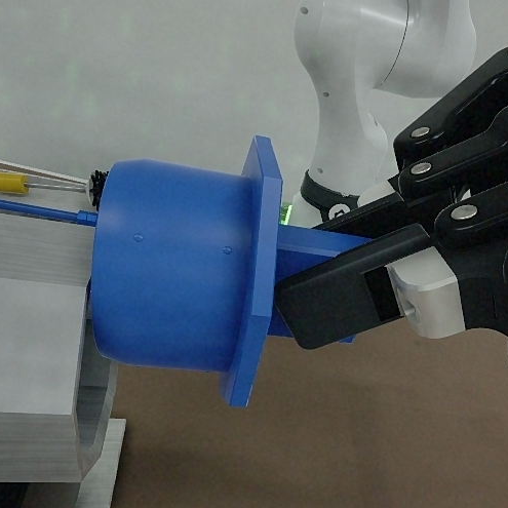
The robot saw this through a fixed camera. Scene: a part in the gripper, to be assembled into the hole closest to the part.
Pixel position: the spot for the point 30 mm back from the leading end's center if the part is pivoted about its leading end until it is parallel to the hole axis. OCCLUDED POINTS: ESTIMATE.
(238, 277)
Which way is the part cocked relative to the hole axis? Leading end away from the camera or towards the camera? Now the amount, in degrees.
Away, 1°
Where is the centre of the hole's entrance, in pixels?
(105, 352)
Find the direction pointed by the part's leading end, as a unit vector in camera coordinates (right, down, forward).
[-0.97, -0.10, -0.21]
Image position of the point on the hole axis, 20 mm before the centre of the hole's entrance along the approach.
(184, 358)
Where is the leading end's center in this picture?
(114, 261)
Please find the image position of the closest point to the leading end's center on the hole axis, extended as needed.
(110, 353)
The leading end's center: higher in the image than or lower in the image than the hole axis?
Higher
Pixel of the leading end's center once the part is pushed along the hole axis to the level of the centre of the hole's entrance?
(108, 261)
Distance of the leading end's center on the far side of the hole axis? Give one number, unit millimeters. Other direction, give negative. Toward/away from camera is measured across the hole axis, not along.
-7.6
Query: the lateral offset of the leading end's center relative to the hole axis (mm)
24.0 mm
